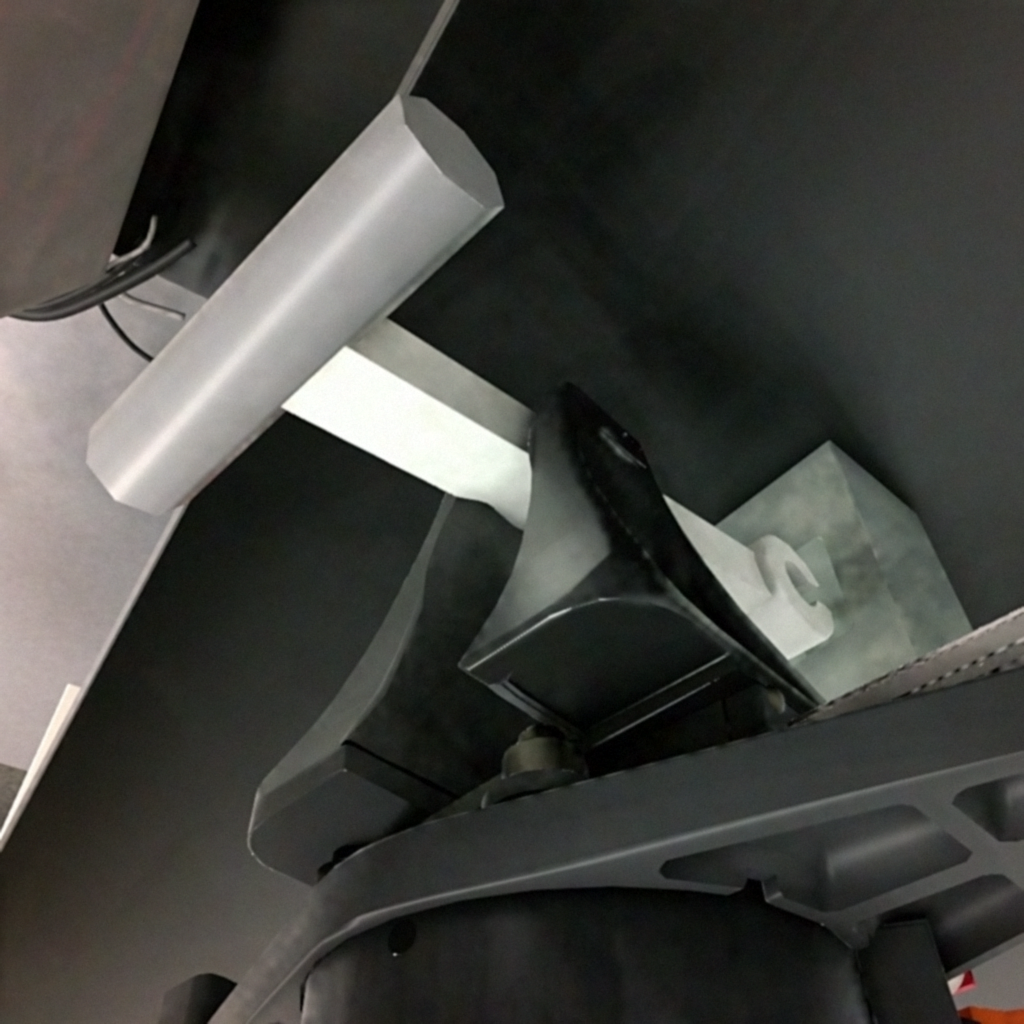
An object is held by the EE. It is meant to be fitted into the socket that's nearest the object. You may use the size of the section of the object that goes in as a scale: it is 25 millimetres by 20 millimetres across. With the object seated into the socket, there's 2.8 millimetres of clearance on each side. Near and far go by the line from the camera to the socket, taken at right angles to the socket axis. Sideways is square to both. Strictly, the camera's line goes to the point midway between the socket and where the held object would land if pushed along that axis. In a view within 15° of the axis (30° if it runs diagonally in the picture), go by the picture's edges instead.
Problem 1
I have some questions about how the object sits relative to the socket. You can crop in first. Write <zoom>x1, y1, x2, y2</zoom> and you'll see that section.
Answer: <zoom>600, 430, 980, 810</zoom>
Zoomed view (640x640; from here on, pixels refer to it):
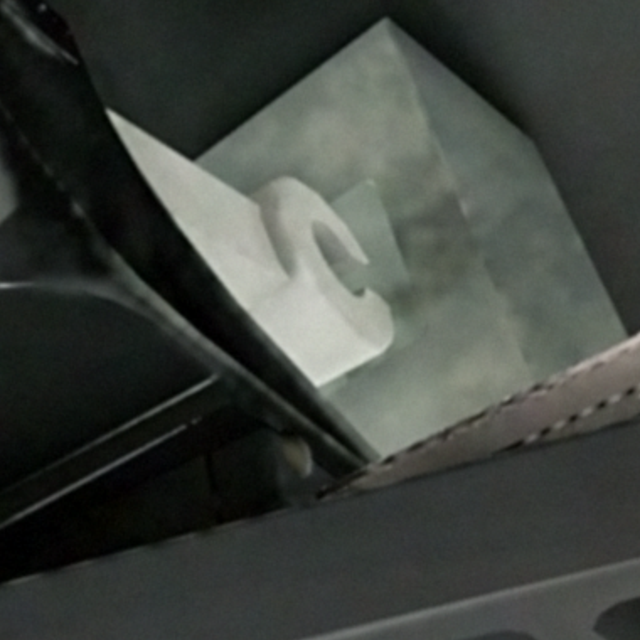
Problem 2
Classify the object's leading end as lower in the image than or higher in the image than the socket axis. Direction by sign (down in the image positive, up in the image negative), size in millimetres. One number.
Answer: 3.1
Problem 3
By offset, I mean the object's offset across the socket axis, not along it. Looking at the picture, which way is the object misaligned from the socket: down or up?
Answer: Down
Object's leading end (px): (317, 321)
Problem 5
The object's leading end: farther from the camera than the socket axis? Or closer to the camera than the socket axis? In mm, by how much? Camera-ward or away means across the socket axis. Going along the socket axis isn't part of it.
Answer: Closer, 7.9 mm
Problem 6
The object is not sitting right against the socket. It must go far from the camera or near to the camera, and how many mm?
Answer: Far from the camera, by 7.9 mm.
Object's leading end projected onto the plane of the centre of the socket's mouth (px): (342, 339)
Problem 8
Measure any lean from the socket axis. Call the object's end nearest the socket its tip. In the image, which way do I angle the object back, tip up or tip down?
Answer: Tip down
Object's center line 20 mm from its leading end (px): (241, 278)
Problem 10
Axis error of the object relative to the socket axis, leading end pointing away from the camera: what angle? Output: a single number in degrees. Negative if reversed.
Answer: 16.3
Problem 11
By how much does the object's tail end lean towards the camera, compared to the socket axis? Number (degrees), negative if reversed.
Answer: 16.3
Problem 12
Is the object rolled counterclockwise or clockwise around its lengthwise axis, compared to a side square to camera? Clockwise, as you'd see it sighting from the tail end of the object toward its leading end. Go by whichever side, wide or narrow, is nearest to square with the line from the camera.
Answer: Clockwise
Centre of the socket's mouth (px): (323, 298)
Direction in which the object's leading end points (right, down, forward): [0.67, 0.35, 0.65]
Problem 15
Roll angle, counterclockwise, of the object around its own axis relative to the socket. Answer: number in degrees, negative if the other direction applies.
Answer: -1.2
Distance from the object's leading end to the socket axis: 8.5 mm
